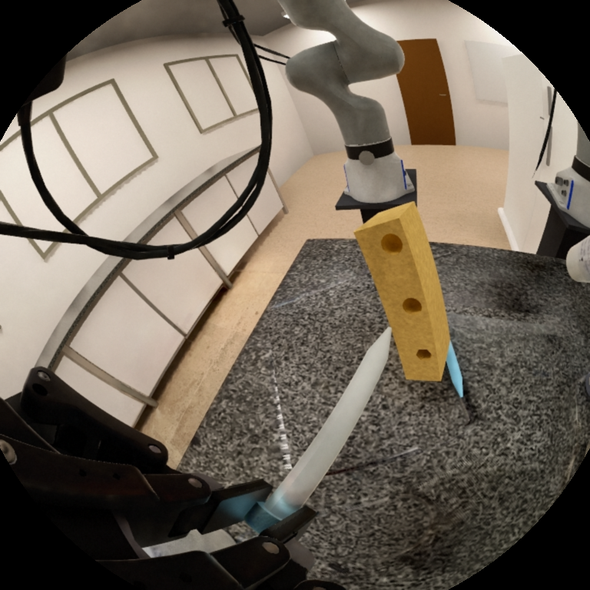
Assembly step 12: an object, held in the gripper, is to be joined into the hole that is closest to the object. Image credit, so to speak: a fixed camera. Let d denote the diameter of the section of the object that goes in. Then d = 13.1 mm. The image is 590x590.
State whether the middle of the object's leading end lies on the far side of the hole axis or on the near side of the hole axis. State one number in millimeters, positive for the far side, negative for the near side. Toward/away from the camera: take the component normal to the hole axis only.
1
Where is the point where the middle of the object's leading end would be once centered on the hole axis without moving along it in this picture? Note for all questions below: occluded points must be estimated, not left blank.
(401, 332)
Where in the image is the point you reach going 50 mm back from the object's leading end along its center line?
(357, 394)
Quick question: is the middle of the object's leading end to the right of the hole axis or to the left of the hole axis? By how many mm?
left, 8 mm
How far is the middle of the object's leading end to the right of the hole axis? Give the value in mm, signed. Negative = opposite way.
-8
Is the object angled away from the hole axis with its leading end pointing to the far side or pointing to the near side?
near side
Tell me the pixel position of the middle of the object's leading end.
(389, 328)
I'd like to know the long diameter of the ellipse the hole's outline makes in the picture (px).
20 px
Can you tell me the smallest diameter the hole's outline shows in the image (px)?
16 px
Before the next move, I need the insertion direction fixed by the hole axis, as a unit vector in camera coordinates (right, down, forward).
[0.60, -0.52, 0.61]
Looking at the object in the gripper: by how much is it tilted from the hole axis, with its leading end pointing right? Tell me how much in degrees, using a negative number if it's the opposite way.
-2
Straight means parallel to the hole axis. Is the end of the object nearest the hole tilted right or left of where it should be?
left
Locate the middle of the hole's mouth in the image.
(412, 306)
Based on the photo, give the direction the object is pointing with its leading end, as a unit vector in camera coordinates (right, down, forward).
[0.56, -0.61, 0.56]
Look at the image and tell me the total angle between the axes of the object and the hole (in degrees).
6 degrees
